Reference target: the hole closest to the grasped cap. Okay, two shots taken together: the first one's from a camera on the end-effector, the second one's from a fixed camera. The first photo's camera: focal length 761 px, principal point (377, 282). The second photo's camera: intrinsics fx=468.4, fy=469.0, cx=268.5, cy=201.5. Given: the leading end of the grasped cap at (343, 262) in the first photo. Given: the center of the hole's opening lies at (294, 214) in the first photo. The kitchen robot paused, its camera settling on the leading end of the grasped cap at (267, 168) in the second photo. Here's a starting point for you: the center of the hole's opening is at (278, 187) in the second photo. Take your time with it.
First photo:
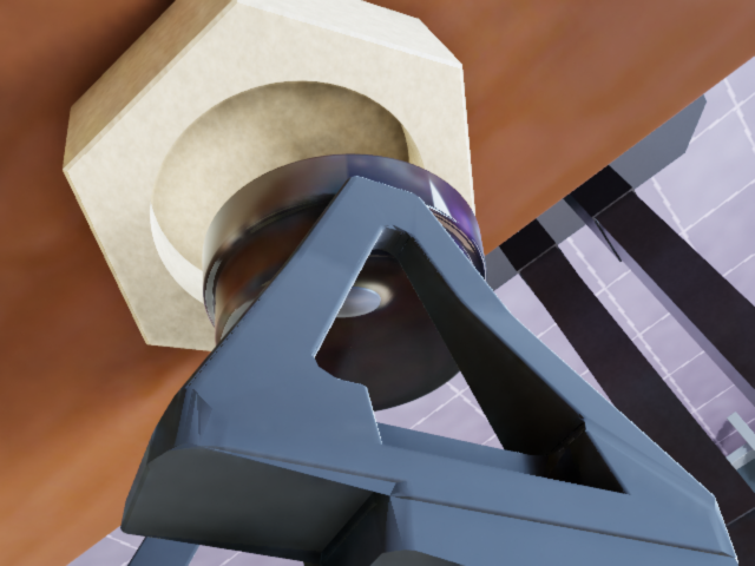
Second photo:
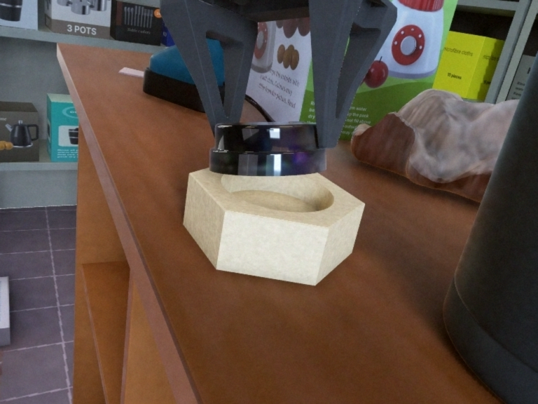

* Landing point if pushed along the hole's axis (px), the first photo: (332, 232)
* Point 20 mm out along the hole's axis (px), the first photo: (311, 262)
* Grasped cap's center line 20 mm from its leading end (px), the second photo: (267, 130)
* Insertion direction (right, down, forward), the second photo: [-0.17, 0.91, 0.37]
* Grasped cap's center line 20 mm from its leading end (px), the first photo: (350, 332)
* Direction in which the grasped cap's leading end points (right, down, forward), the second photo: [0.00, 0.98, 0.19]
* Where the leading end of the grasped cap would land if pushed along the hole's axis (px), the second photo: (263, 190)
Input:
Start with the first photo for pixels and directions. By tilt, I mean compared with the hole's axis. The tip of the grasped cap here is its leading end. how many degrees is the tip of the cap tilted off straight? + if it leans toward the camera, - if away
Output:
+9°
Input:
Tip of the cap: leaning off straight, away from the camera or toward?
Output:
Toward
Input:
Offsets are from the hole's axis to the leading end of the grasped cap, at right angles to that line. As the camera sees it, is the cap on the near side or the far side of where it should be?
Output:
the far side
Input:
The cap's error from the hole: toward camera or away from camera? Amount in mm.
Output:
Away from camera, 8.4 mm.
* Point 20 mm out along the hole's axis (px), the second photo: (284, 153)
